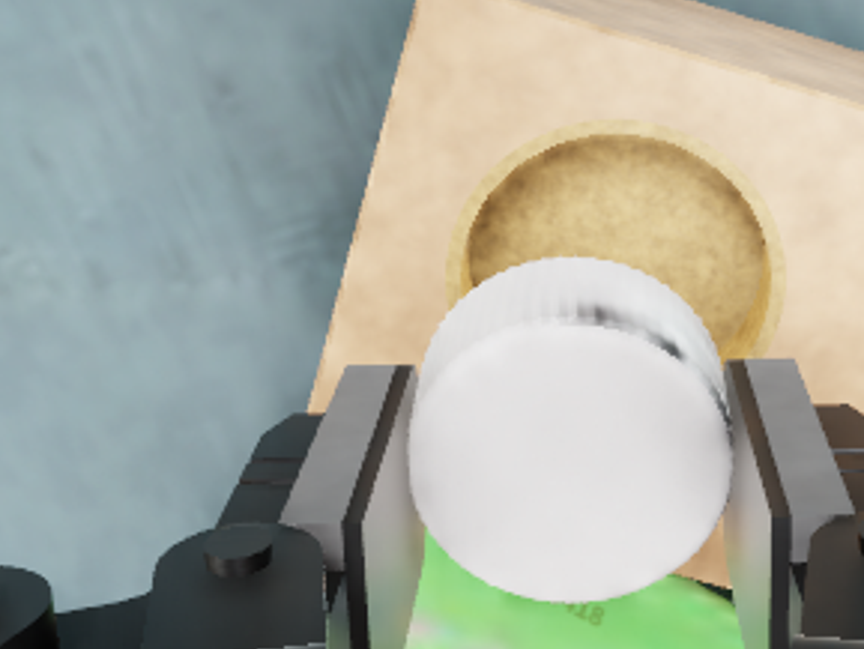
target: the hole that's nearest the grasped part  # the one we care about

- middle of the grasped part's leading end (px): (572, 390)
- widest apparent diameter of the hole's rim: 310 px
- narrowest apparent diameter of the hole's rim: 288 px
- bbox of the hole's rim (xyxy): [460, 134, 769, 422]
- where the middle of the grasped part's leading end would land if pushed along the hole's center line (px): (578, 294)

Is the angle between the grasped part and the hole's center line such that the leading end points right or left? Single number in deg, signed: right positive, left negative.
-1

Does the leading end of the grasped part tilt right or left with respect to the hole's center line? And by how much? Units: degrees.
1 degree left
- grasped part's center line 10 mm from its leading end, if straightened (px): (569, 433)

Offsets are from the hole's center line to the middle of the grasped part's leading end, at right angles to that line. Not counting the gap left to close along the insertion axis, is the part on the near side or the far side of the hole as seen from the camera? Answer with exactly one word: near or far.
far

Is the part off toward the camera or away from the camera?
away from the camera
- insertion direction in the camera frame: [0.01, -0.33, 0.94]
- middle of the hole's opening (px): (615, 283)
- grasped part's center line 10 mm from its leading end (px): (571, 439)

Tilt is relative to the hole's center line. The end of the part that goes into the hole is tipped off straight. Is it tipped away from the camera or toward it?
toward
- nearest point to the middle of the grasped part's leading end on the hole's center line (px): (615, 377)

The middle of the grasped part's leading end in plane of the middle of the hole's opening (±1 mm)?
no
